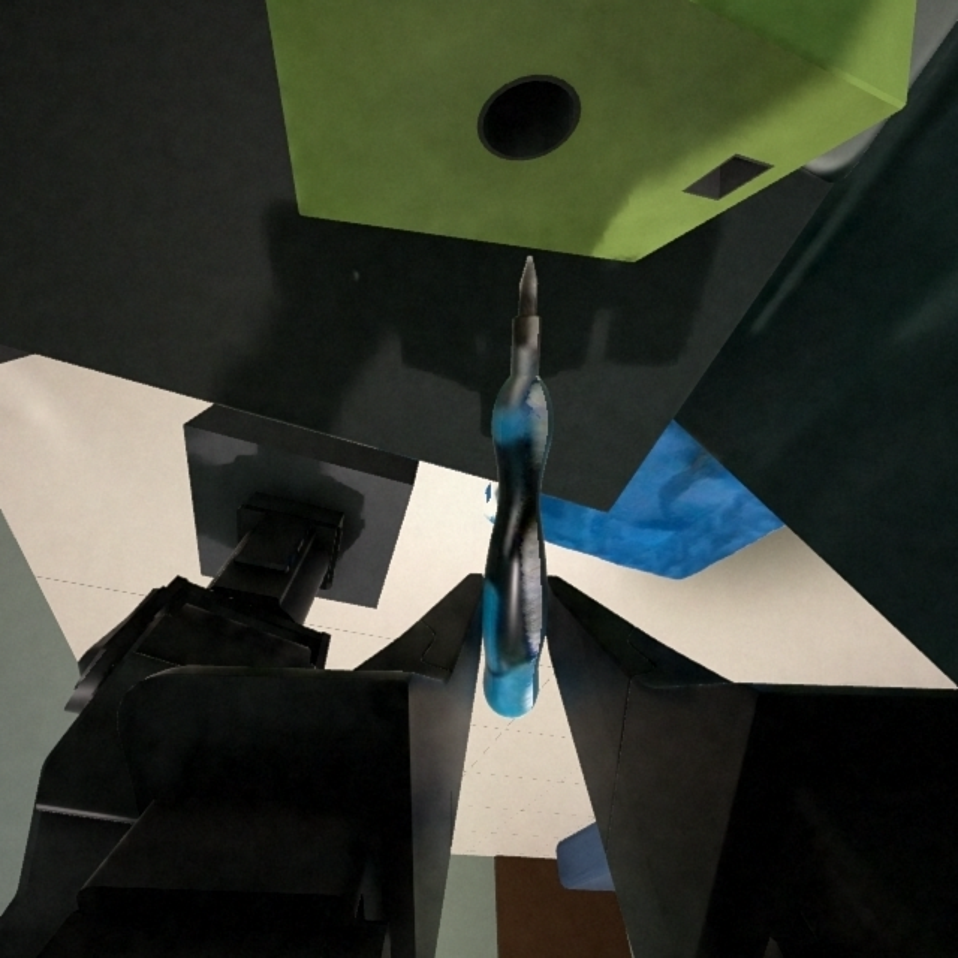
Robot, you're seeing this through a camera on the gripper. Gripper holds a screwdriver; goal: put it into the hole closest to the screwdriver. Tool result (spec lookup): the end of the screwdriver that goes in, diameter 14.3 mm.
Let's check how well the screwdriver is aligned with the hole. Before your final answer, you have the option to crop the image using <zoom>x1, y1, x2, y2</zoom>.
<zoom>230, 0, 820, 590</zoom>
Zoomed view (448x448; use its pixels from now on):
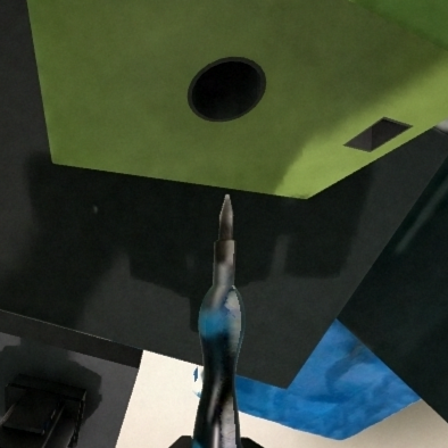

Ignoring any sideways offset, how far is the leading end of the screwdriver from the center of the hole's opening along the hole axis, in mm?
22.3 mm

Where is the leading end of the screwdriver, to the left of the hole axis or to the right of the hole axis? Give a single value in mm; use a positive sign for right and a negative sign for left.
-0.4

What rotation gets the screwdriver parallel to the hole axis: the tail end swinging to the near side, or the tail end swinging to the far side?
Near side

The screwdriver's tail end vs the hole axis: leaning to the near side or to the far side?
Far side

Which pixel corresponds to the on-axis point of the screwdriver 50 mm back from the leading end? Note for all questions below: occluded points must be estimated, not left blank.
(218, 370)

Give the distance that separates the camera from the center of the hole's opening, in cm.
9.6 cm

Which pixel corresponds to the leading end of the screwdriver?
(227, 194)

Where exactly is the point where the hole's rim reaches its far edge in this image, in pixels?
(226, 118)

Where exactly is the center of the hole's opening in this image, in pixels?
(226, 93)

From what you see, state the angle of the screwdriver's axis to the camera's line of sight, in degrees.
78°

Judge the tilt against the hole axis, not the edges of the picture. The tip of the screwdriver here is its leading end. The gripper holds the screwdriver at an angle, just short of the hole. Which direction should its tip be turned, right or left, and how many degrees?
Left, 5 degrees

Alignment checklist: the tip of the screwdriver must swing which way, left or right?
left

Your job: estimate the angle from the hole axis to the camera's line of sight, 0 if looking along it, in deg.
55°

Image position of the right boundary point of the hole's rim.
(261, 87)

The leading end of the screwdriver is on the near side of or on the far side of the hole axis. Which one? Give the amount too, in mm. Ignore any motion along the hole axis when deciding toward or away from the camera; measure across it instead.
Far side, 2.0 mm

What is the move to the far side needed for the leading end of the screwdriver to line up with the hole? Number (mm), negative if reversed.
-2.0
